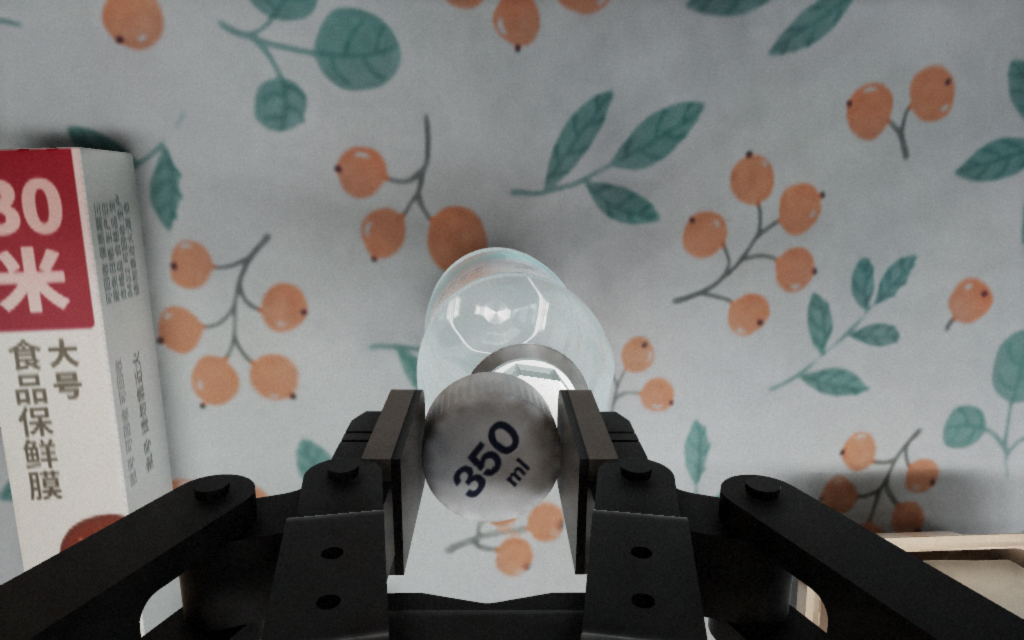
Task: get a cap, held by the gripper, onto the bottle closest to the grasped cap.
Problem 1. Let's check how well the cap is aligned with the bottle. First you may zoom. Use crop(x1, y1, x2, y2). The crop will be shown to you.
crop(320, 300, 660, 640)
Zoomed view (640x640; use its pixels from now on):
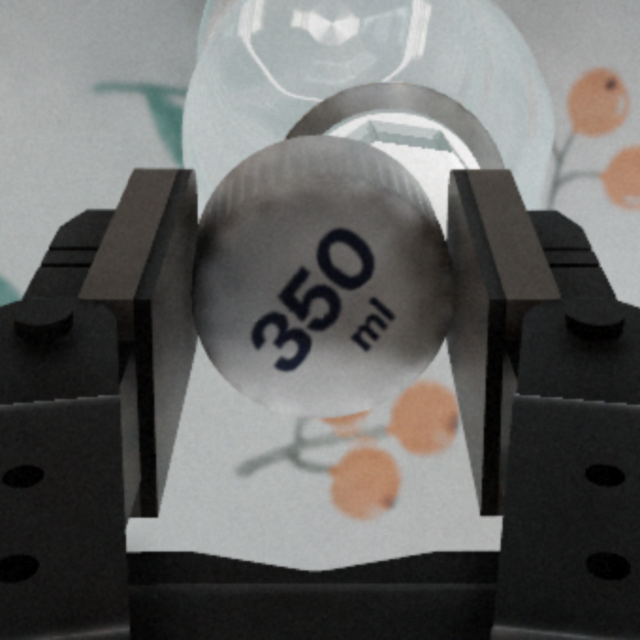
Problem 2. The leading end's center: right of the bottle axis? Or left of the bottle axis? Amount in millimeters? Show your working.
Leading end at (318, 250), bottle at (398, 236)
Gap along the axis ≈ 1.8 mm
Pushed straight on, it lands at (317, 246)
Its miss has a component of 81.1 px left
Scale that way ≈ 8.2 px/mm
Offset = 81.1 / 8.2 = 9.9 mm
=> Left, 9.9 mm
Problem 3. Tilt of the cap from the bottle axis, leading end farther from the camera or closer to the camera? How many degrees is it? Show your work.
Leading end at (318, 250)
10 mm back along its center line: (323, 286)
If it were straight, that would be at (321, 280)
The difference has a component of 6.5 px farther from the camera
At about 8.38 px/mm, that's 6.5 / 8.38 = 0.8 mm
Its back end leans asin(0.8 / 10) = 5° that way, so its leading end points closer to the camera
=> Closer, 5°
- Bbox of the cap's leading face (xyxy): [194, 134, 439, 362]
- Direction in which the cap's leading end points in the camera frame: [-0.09, -0.25, 0.96]
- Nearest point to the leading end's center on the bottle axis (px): (399, 241)
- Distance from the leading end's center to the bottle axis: 9.9 mm
